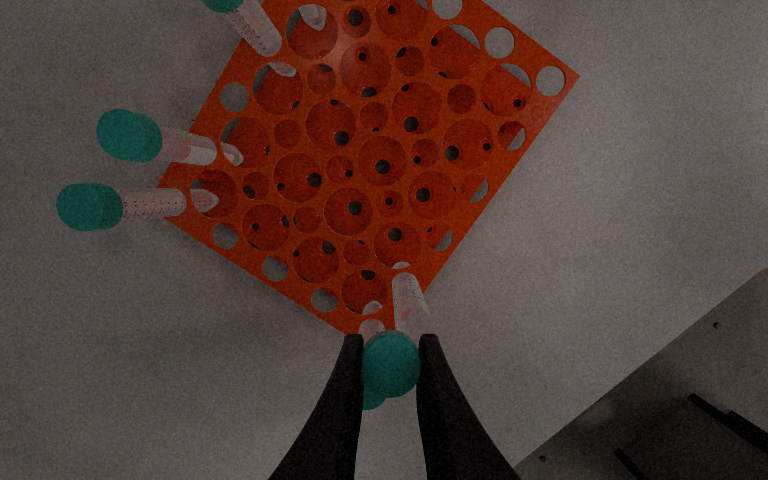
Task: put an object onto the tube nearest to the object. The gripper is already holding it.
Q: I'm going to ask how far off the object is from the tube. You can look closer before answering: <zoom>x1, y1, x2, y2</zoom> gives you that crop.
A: <zoom>320, 290, 450, 420</zoom>
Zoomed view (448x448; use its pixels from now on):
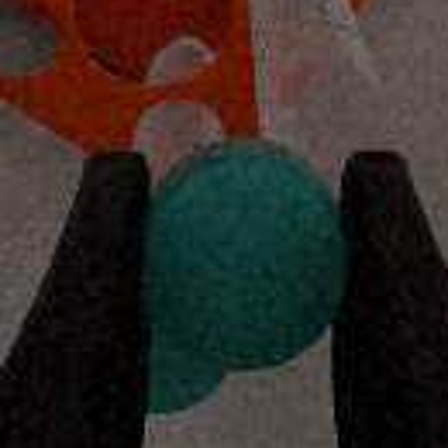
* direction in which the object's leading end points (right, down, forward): [0.01, 0.14, 0.99]

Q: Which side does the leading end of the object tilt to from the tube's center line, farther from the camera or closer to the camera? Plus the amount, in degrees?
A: 17° farther
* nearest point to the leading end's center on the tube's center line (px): (345, 224)

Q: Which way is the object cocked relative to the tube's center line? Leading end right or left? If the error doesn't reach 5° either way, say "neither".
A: neither
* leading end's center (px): (242, 240)
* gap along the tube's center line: 28 mm
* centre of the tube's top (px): (323, 119)

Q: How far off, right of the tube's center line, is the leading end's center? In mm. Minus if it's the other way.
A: -11

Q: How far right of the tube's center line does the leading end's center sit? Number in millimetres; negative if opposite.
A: -11
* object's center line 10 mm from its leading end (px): (243, 262)

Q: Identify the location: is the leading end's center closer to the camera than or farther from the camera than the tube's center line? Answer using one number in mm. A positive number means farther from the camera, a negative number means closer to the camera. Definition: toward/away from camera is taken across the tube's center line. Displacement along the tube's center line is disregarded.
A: 0
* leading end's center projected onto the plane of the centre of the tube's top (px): (239, 131)
